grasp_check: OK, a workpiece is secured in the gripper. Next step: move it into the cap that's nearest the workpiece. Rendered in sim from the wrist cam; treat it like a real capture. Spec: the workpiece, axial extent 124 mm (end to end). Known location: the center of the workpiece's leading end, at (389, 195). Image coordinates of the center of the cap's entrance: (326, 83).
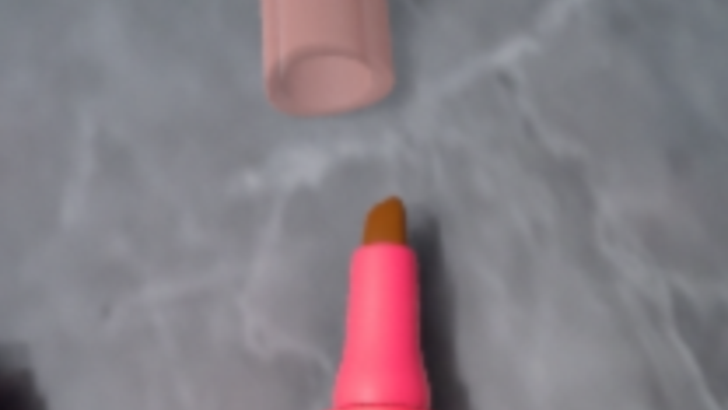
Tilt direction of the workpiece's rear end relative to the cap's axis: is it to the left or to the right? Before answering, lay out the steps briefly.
Leading end at (389, 195)
20 mm back along its center line: (386, 363)
If it were straight, that would be at (403, 362)
The difference has a component of 17.3 px to the left
At about 8.97 px/mm, that's 17.3 / 8.97 = 1.9 mm
Its rear end leans asin(1.9 / 20) = 5° that way, so its leading end points to the right
Answer: left
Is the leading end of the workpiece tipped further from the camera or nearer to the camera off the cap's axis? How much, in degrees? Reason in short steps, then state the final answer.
If it were straight, the workpiece would be seen about 65° from end-on
It's seen about 65° from end-on
Its rear end leans 65 - 65 = 0°
Answer: 0°
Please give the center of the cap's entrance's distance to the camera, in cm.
11.7 cm
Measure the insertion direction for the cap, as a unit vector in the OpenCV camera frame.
[-0.07, -0.98, 0.21]
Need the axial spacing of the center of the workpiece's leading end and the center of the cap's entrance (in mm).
14.9
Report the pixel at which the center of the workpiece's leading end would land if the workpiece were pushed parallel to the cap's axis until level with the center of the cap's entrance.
(380, 80)
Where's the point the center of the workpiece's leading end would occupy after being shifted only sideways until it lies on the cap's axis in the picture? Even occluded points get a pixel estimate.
(334, 199)
